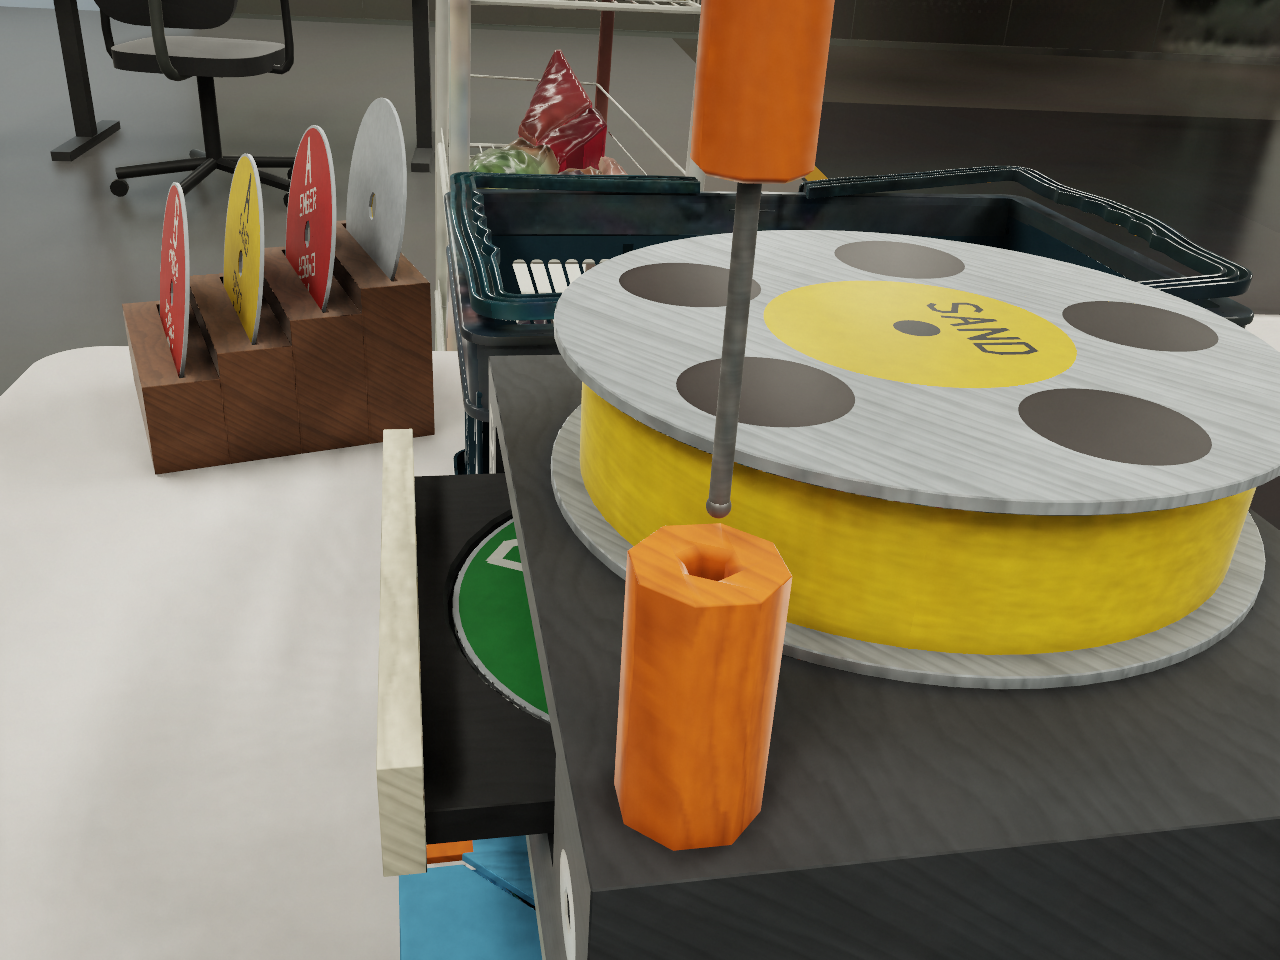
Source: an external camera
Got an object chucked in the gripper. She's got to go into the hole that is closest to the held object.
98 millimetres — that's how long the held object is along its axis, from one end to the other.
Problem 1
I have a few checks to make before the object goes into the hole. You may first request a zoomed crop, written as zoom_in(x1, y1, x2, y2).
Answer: zoom_in(550, 250, 950, 650)
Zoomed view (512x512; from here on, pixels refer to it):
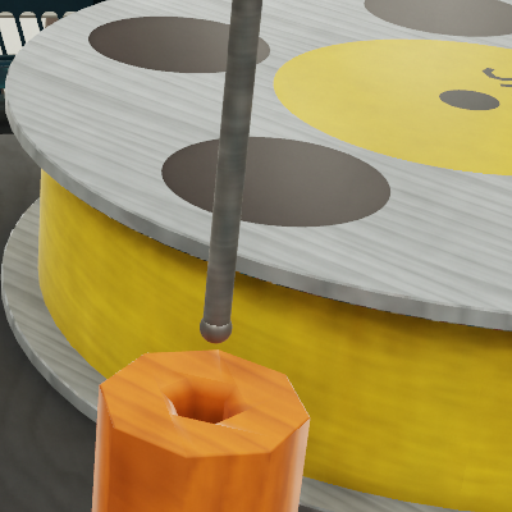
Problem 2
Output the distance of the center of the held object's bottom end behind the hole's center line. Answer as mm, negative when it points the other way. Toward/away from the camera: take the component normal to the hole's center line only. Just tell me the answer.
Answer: +1
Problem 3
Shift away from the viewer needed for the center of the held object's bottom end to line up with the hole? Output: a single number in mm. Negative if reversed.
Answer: -1
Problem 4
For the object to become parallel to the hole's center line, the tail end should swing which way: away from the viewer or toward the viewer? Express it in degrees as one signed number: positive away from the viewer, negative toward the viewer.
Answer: 0
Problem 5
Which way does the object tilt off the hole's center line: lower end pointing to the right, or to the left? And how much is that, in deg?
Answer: 0 deg
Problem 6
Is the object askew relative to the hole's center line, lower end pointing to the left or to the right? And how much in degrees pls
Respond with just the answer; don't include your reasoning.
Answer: 0 deg
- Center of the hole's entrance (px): (203, 399)
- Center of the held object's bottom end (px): (214, 341)
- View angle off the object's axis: 61 deg
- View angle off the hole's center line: 59 deg
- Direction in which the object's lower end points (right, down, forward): [-0.05, 0.89, 0.46]
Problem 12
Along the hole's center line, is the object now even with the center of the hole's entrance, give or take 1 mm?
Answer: No
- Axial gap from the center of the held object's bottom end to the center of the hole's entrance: 7 mm
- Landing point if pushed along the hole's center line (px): (209, 393)
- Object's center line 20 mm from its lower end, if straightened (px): (230, 173)
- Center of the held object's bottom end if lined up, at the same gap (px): (208, 347)
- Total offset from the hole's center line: 2 mm
